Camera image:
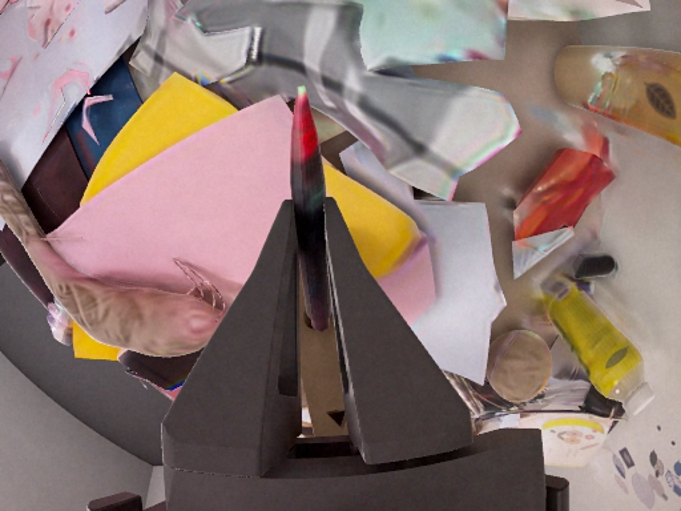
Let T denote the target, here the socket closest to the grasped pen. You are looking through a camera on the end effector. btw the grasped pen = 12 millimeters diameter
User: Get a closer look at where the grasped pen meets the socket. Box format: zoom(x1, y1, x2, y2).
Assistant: zoom(260, 230, 400, 370)
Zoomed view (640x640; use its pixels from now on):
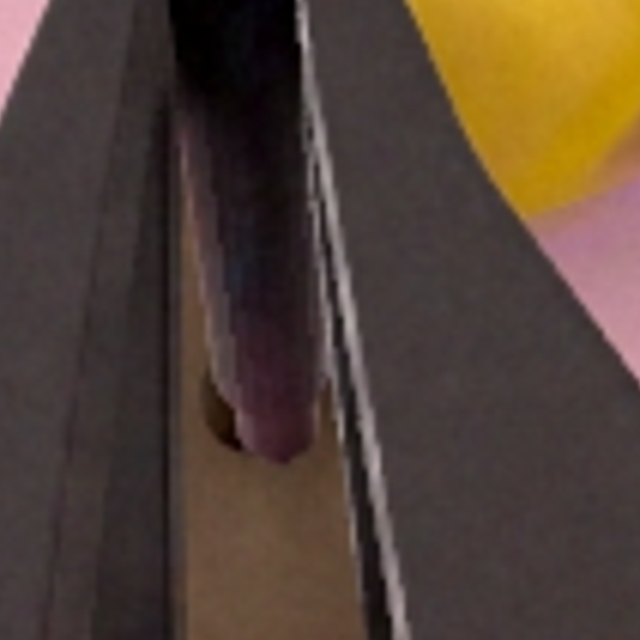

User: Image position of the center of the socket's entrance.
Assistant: [257, 398]

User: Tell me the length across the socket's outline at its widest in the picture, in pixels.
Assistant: 119 px

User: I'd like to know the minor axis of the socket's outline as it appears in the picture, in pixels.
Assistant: 111 px

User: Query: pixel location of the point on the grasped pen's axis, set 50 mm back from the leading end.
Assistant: [250, 149]

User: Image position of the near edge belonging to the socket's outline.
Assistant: [257, 455]

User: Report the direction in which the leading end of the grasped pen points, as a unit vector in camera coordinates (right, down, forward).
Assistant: [0.01, 0.71, 0.70]

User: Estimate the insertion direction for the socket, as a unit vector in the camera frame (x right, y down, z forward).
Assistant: [-0.06, 0.53, 0.84]

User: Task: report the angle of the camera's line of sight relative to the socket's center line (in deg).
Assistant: 20.8°

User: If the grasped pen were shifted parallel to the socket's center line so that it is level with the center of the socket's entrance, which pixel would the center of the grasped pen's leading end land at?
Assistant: [282, 461]

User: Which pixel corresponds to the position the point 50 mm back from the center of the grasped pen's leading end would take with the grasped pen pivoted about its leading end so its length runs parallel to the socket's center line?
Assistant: [287, 263]

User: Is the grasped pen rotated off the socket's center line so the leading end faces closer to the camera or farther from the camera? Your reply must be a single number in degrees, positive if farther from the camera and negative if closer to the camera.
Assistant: -13.1

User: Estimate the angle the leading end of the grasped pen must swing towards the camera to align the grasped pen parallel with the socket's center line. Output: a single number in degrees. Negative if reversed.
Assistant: -13.1

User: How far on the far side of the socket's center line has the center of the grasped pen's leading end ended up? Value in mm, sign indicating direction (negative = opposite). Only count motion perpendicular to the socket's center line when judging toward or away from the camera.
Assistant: -8

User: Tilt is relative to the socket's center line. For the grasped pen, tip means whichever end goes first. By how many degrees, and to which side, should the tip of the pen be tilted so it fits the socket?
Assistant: 3.7° to the left

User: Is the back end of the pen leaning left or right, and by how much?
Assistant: Left, 3.7°

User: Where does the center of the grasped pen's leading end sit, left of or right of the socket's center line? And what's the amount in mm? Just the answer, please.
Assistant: right, 3 mm

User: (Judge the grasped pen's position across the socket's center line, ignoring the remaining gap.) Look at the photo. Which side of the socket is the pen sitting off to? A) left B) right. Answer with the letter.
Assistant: B
